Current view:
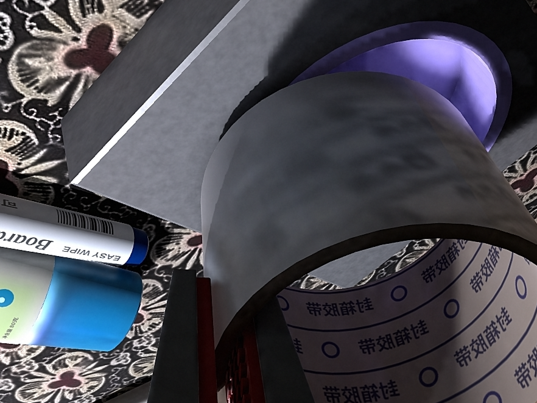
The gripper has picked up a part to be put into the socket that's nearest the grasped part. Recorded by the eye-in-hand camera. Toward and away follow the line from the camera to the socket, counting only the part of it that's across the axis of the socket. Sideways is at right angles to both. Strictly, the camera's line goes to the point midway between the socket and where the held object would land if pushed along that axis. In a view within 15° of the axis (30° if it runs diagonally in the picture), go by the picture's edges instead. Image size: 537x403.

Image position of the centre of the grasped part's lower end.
[342, 197]
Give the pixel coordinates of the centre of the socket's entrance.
[380, 149]
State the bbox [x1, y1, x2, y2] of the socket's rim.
[258, 38, 496, 233]
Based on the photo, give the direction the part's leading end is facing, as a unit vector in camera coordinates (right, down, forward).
[-0.13, -0.60, 0.79]
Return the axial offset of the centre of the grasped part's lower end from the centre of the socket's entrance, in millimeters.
18.5
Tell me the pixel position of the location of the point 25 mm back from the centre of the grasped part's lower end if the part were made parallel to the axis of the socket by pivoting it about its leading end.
[378, 267]
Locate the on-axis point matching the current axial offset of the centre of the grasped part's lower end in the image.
[406, 191]
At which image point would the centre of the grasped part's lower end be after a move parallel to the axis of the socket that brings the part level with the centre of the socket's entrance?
[319, 153]
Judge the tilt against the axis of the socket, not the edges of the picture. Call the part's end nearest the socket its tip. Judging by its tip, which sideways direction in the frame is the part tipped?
Right
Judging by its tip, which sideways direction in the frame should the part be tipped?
Left
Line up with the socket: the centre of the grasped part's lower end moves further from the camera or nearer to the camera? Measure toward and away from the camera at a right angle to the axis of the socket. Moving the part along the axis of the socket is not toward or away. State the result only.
further
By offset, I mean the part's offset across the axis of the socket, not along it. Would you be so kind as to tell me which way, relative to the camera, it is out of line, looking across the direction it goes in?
Toward the camera
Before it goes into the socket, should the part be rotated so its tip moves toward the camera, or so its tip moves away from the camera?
It should be rotated so its tip moves toward the camera.
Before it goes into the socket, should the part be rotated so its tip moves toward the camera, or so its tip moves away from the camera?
It should be rotated so its tip moves toward the camera.
